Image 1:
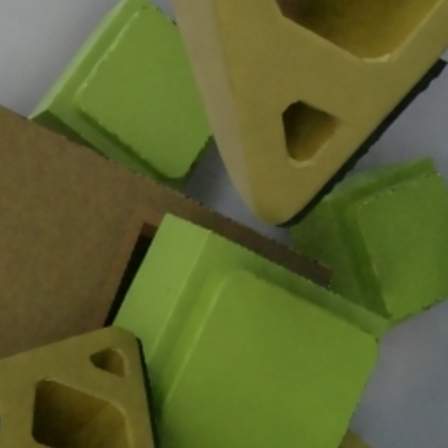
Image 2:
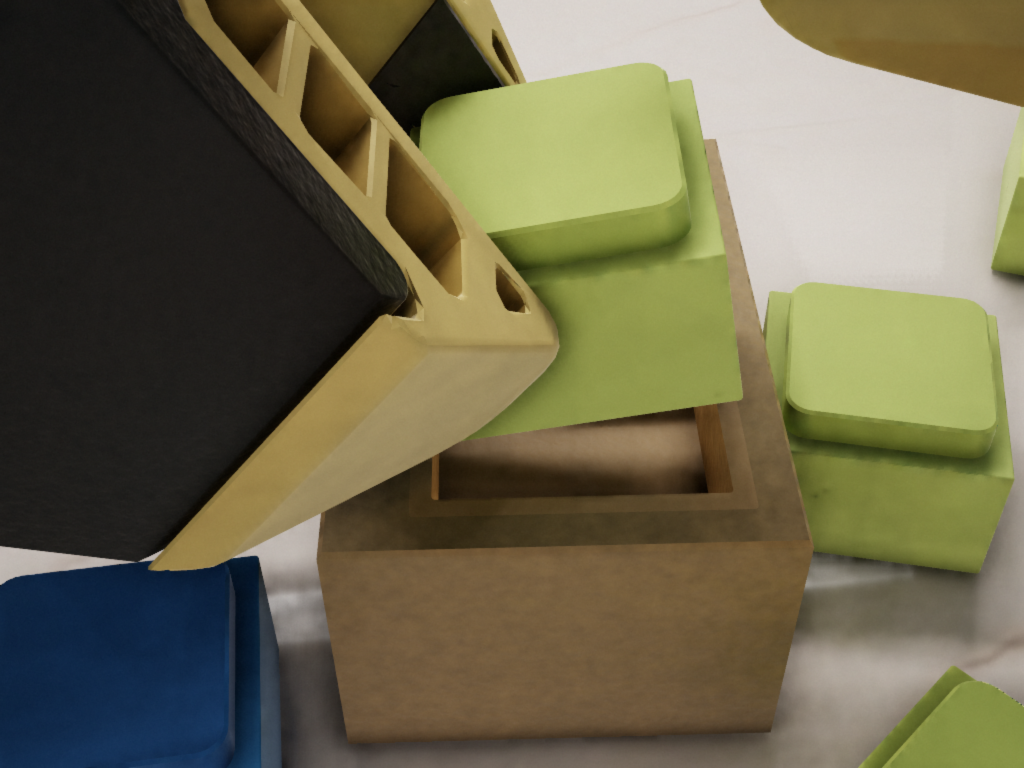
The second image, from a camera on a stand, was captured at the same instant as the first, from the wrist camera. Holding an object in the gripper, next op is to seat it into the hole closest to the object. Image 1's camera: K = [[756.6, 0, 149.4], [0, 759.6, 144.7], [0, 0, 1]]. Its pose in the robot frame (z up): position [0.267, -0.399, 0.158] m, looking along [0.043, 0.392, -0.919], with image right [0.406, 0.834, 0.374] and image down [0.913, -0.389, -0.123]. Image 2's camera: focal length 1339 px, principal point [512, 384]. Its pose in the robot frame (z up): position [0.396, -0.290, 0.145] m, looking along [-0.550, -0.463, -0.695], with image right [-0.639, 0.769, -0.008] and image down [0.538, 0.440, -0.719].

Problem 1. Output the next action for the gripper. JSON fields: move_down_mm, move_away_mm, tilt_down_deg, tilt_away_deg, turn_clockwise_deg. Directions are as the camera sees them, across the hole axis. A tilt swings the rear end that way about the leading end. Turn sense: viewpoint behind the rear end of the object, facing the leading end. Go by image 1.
{"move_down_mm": 1.1, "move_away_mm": 1.6, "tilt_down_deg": -11, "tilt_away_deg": 2, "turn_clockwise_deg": -1}
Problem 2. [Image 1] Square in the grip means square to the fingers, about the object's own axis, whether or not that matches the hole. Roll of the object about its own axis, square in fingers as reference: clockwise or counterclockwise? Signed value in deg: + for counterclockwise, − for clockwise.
-1
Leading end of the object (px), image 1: [206, 342]
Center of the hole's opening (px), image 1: [190, 345]
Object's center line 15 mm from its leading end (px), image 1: [243, 372]
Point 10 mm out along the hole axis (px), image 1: [216, 352]
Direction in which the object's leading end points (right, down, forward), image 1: [-0.28, -0.04, 0.96]
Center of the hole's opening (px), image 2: [573, 390]
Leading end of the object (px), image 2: [582, 323]
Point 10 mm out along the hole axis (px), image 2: [576, 325]
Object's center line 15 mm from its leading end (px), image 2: [559, 216]
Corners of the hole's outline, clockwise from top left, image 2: [435, 302], [696, 296], [733, 492], [431, 499]
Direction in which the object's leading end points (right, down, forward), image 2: [0.20, 0.71, 0.67]
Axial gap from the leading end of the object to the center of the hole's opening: 8.8 mm
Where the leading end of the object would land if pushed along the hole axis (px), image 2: [580, 379]
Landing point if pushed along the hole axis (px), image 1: [183, 336]
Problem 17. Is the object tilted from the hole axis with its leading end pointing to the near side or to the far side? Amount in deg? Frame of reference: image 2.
0°
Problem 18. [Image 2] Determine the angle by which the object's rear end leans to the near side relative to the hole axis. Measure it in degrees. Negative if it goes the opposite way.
0
